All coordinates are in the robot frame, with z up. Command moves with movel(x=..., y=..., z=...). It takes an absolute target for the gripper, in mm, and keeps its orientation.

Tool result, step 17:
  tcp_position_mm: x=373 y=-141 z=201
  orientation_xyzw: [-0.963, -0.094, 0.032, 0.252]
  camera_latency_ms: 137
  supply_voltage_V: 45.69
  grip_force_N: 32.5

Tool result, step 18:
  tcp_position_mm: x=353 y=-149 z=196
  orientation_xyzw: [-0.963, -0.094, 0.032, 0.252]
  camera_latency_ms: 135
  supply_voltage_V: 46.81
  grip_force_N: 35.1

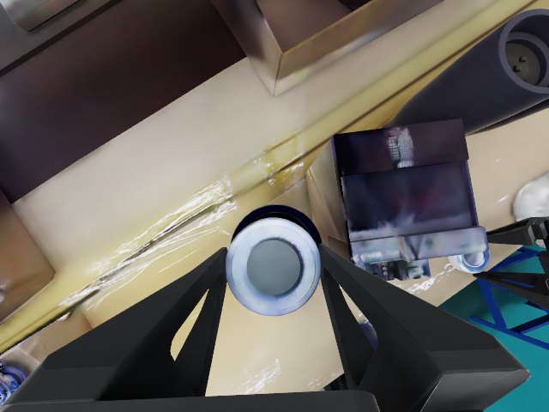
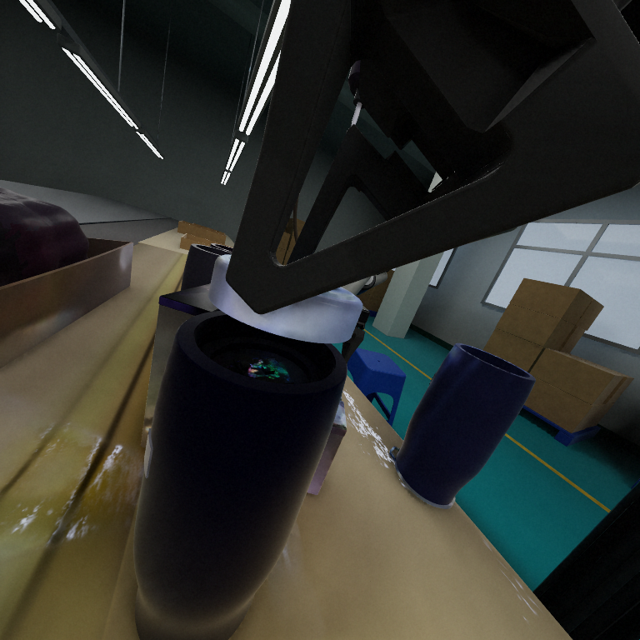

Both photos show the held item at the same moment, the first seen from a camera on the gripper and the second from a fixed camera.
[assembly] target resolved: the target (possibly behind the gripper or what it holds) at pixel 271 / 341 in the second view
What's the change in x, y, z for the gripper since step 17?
x=-20 y=-8 z=-5
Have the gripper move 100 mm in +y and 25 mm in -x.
movel(x=328, y=-49, z=196)
